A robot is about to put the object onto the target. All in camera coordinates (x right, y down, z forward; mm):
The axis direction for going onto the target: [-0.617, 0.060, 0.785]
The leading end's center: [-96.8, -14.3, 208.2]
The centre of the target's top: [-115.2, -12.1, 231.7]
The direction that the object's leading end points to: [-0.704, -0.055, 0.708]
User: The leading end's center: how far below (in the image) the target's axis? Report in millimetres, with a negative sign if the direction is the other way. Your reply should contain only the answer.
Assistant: -0.4

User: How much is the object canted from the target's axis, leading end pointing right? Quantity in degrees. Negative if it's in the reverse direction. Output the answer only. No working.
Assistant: -7

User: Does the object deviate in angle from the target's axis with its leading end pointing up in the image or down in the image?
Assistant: up
